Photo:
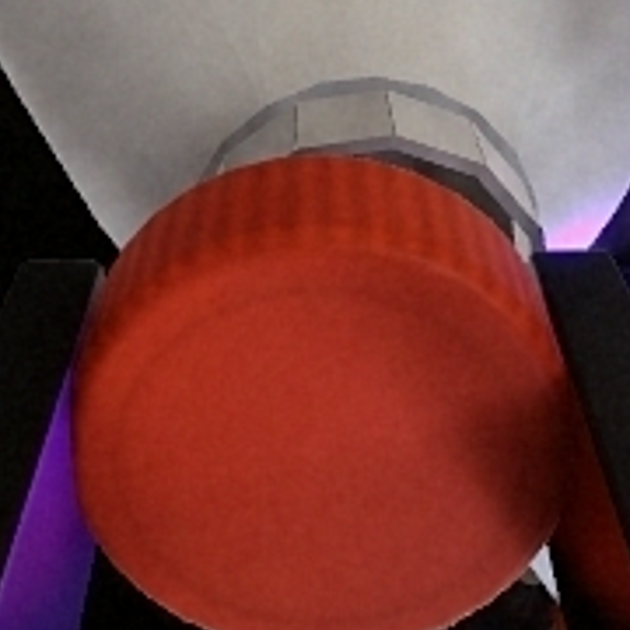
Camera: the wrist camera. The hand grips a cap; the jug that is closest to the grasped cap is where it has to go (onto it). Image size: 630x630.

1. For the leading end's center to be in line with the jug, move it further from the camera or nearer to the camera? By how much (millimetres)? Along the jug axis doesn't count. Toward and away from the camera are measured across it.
nearer, 0.1 mm
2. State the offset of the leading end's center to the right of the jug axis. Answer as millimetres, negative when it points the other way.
-5.2
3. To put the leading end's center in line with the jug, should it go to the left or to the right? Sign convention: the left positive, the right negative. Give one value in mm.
-5.2
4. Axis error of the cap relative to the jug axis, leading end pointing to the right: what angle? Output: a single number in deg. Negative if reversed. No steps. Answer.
1
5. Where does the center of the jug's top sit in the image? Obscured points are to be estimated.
(372, 301)
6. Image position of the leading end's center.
(319, 348)
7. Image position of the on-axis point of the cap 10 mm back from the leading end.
(320, 435)
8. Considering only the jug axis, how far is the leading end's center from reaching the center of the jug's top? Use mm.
5.8 mm
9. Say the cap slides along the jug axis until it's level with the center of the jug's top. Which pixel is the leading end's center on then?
(317, 306)
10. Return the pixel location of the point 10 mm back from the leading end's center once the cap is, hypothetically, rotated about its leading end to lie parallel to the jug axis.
(323, 435)
